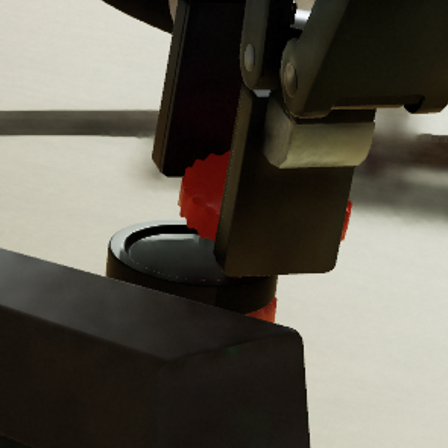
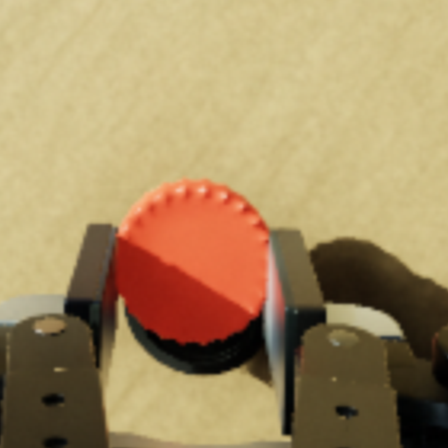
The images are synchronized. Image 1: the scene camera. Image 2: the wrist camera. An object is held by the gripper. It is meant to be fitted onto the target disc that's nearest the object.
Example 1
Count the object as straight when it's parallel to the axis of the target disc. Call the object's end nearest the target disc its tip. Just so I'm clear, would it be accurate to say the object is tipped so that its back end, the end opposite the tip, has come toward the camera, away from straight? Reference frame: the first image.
Yes

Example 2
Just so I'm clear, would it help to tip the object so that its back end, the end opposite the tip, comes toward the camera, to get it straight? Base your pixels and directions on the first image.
No

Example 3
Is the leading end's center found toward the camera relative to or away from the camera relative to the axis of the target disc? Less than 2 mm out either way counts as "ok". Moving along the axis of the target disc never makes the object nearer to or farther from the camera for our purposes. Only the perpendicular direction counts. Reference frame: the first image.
Away

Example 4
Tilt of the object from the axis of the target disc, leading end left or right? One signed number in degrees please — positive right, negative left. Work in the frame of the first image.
-3

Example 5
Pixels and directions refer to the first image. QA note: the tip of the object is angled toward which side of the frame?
Left
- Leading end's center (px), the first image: (262, 219)
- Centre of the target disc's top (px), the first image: (194, 251)
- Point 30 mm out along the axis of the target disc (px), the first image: (210, 100)
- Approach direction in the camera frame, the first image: [-0.11, 0.91, 0.40]
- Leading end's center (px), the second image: (193, 253)
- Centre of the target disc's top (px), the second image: (197, 303)
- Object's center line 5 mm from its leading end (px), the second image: (194, 264)
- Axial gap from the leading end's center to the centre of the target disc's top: 5.7 mm
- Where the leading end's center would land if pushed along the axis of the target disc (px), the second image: (197, 242)
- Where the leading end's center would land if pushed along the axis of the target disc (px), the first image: (258, 247)
